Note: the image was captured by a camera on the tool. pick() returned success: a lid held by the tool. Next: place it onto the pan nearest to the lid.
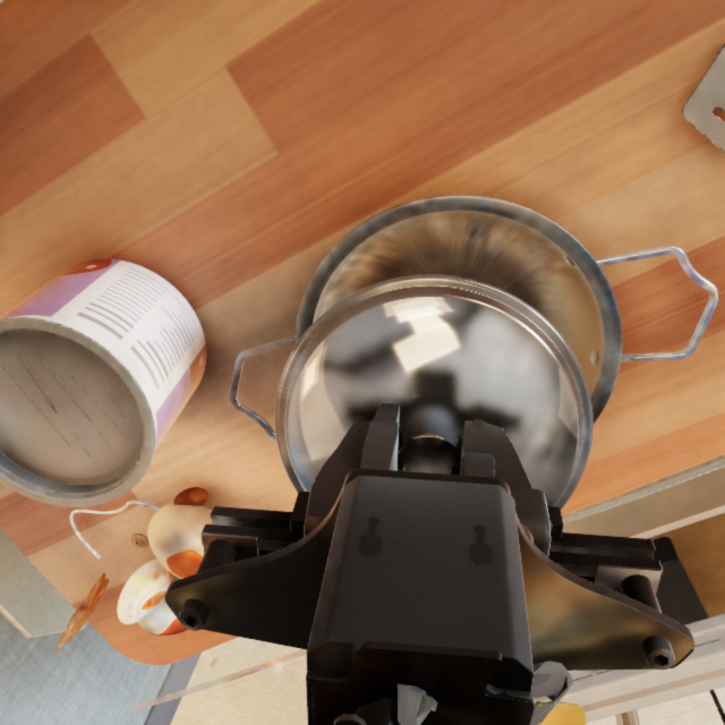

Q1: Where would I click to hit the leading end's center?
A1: (430, 427)
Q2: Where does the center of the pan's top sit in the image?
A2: (454, 356)
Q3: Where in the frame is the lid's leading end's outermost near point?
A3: (435, 273)
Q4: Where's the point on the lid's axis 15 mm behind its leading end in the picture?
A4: (429, 450)
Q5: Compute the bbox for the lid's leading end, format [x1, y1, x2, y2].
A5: [276, 274, 591, 561]
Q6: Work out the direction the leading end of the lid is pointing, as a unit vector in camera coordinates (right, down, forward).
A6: [0.11, -0.33, 0.94]
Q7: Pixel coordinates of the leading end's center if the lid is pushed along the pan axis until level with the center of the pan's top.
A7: (432, 399)
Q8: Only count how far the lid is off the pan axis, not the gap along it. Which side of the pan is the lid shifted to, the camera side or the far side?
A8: The far side, 15.0 mm.
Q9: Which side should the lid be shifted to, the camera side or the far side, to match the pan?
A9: The camera side, 15.0 mm.
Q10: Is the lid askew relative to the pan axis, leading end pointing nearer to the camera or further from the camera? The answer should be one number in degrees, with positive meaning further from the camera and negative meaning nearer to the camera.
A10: +7.5
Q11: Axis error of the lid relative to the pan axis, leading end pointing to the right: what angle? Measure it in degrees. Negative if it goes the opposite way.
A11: -0.3
